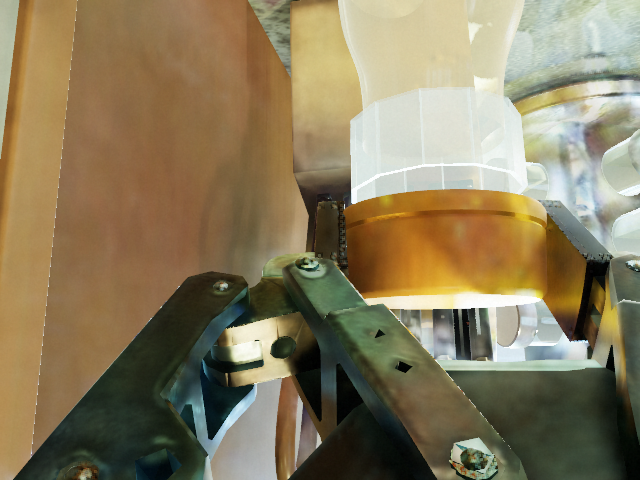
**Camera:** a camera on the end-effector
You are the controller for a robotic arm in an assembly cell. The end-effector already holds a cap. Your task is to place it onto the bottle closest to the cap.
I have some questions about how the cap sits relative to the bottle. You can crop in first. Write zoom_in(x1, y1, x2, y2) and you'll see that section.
zoom_in(300, 60, 640, 400)
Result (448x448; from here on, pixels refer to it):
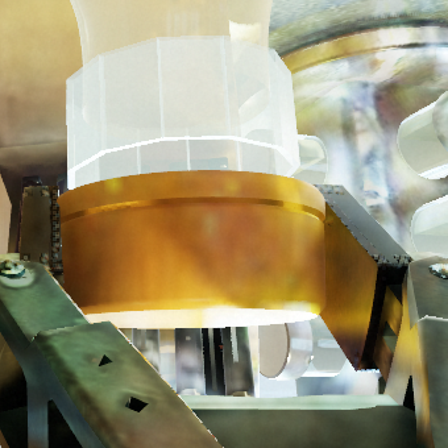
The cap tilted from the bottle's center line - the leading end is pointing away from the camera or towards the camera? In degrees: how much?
3° towards
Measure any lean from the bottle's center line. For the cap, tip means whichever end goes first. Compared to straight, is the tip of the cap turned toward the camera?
Yes
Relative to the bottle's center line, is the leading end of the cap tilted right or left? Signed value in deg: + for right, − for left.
2
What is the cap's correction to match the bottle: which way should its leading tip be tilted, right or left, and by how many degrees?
Left, 2 degrees
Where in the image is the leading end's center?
(182, 204)
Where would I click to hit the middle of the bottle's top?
(179, 178)
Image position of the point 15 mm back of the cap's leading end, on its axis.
(185, 276)
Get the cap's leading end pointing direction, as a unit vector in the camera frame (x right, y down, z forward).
[0.01, -0.98, 0.19]
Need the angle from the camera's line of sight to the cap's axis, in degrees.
77
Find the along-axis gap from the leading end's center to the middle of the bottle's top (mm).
7
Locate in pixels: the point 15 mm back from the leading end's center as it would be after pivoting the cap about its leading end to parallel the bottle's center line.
(187, 276)
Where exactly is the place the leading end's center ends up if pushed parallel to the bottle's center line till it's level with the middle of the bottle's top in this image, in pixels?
(180, 173)
